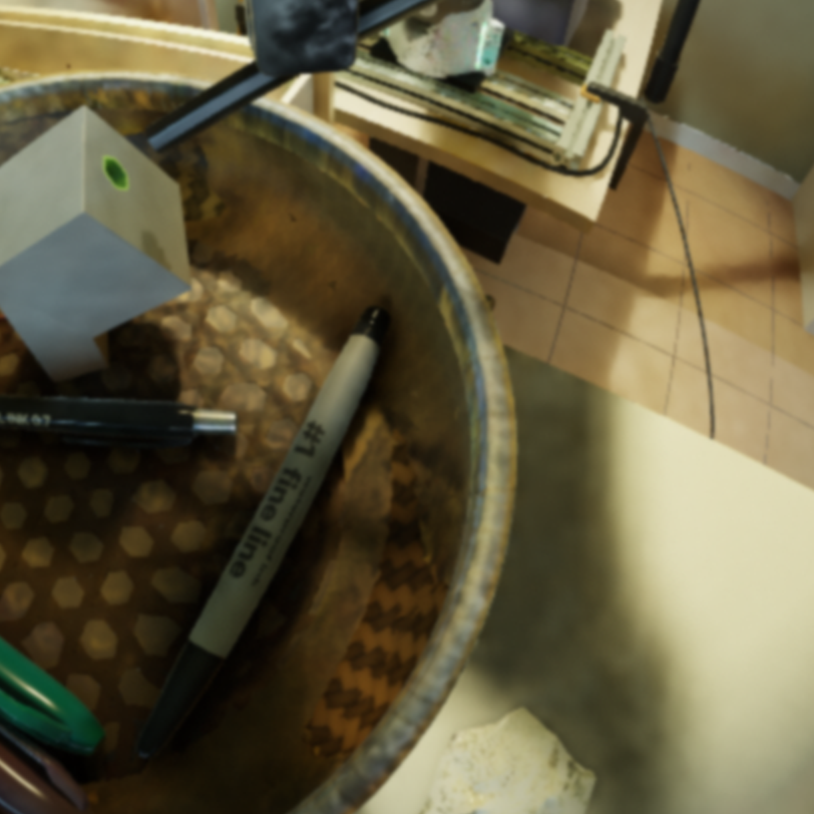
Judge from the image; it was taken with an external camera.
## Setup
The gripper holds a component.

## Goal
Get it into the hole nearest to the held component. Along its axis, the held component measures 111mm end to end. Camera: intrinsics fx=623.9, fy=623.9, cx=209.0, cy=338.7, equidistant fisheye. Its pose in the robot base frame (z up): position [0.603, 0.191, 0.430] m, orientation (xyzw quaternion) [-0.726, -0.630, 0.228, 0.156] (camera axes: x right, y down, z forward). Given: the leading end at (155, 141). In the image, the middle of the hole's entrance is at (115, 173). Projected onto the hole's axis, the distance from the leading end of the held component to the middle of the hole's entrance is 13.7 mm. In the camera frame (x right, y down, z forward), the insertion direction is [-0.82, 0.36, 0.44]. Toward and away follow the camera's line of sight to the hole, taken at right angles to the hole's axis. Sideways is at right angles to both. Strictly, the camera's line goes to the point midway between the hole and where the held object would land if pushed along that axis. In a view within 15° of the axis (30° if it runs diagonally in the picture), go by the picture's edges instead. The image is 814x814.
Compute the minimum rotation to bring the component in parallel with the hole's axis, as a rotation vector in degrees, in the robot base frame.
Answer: [0, 1, -1]

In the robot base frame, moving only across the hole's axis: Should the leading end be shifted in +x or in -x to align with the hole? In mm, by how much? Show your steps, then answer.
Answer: Move down in the image ≈ 1.6 mm, along [0.57, 0.36, -0.74]
Move away from the camera ≈ -0.2 mm, along [-0.82, 0.27, -0.50]
x: 1.6 × 0.57 + -0.2 × -0.82 = 1.1 mm
Final answer: 1.1 mm +x

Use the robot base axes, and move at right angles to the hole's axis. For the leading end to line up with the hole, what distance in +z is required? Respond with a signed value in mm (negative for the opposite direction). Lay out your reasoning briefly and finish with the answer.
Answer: Move down in the image ≈ 1.6 mm, along [0.57, 0.36, -0.74]
Move away from the camera ≈ -0.2 mm, along [-0.82, 0.27, -0.50]
z: 1.6 × -0.74 + -0.2 × -0.5 = -1.1 mm
Final answer: -1.1

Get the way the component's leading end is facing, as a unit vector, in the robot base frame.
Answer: [0.01, -0.89, -0.45]

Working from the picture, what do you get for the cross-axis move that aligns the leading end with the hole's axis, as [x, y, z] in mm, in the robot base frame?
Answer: [1.1, 0.5, -1.1]
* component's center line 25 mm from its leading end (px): (241, 88)
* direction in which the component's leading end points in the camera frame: [-0.82, 0.38, 0.43]
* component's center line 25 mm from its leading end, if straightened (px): (242, 90)
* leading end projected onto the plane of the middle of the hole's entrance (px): (112, 167)
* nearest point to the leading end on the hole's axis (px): (158, 146)
